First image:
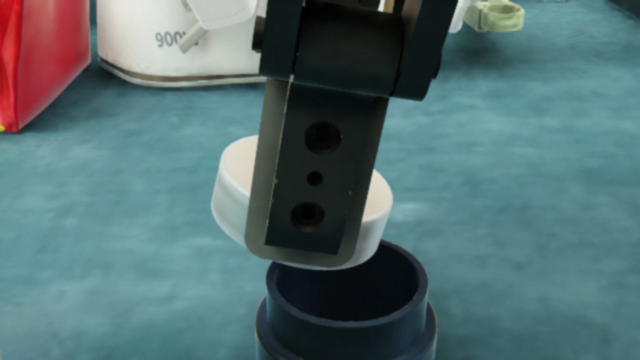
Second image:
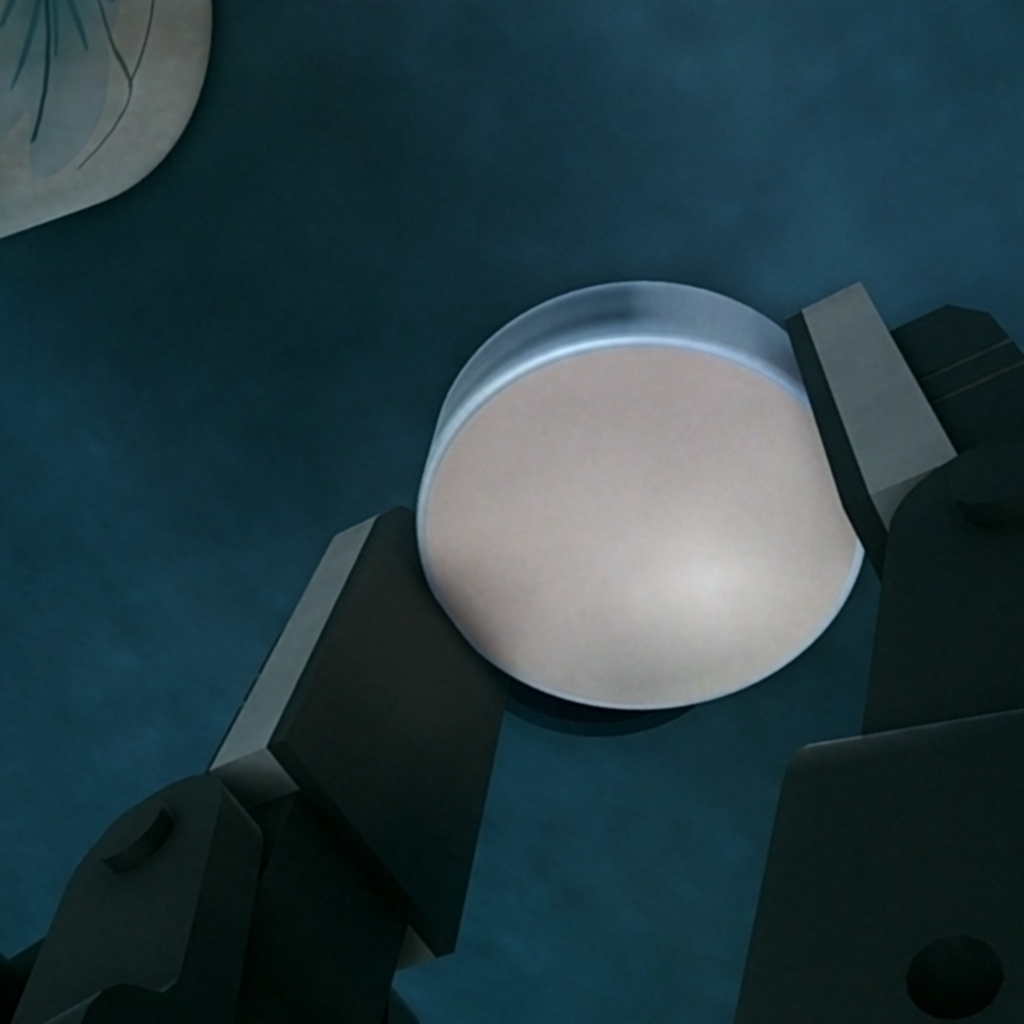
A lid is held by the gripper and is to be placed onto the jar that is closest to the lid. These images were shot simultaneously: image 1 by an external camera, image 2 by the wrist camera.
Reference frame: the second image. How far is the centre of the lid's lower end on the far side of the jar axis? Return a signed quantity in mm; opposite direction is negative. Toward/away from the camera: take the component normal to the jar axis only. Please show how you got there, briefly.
The second image: leading end at (635, 475), jar at (584, 594)
The first image: leading end at (296, 218), jar at (346, 275)
Let g be the gap along the axis, d the offset away from the second image's camera, and s the offset to the right in the second image
s ≈ 1.0 mm
In the second image it looks -12.6 mm out along the axis: 0.42 g + 0.91 d - 0.01 s = -12.6
In the first image it looks 12.8 mm out along the axis: 0.82 g - 0.38 d + 0.42 s = 12.8
Solving: g = 7.2 mm, d = -17.1 mm
Final answer: -17.1
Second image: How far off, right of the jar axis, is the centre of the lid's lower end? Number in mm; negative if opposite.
1.0
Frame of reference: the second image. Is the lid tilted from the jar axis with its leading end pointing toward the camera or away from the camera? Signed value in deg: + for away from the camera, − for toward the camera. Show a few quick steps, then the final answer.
If it were straight, the lid would be seen about 19° from end-on
It's seen about 30° from end-on
Its tail end leans 30 - 19 = 11° away from the camera, so its leading end points toward the camera
Final answer: -11
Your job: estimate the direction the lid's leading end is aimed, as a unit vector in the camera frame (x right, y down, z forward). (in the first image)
[-0.25, 0.86, 0.44]
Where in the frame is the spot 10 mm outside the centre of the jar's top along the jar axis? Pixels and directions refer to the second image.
(570, 633)
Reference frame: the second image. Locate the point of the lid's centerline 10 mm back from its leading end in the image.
(637, 531)
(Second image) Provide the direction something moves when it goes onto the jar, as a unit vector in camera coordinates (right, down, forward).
[0.20, -0.33, 0.92]
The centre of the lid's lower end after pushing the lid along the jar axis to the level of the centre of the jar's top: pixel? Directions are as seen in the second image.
(642, 454)
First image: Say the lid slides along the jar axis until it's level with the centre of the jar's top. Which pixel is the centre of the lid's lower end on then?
(296, 244)
